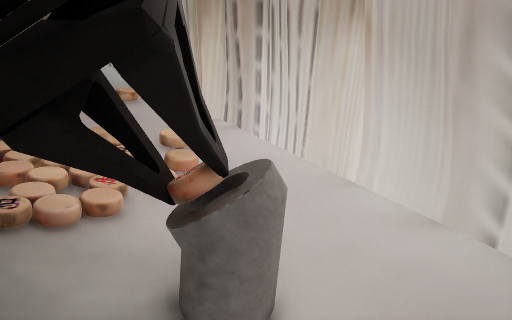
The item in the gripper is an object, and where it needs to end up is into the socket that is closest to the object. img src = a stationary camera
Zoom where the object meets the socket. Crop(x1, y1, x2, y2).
crop(140, 100, 310, 270)
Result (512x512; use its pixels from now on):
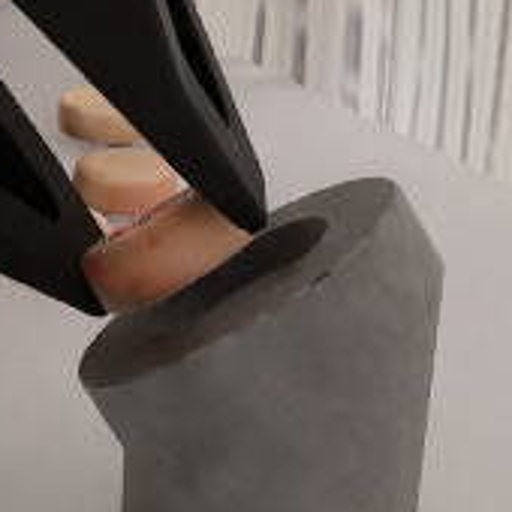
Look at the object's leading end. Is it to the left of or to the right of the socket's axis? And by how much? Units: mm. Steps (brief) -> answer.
Leading end at (190,272), socket at (236,274)
Gap along the axis ≈ 4.0 mm
Pushed straight in, it lands at (204,295)
Its miss has a component of 38.7 px to the left
Scale that way ≈ 6.83 px/mm
Offset = 38.7 / 6.83 = 5.7 mm
Final answer: Left, 5.7 mm
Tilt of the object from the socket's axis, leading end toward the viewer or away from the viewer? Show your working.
If it were straight, the object would be seen about 77° from end-on
It's seen about 83° from end-on
Its tail end leans 83 - 77 = 6° away from the viewer, so its leading end points toward the viewer
Final answer: Toward
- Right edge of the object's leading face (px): (267,226)
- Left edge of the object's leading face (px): (111,319)
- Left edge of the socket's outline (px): (146,329)
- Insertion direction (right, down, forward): [0.49, 0.84, 0.22]
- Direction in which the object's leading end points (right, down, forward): [0.50, 0.86, 0.12]
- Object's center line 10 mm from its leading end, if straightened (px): (154,215)
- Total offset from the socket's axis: 5.7 mm
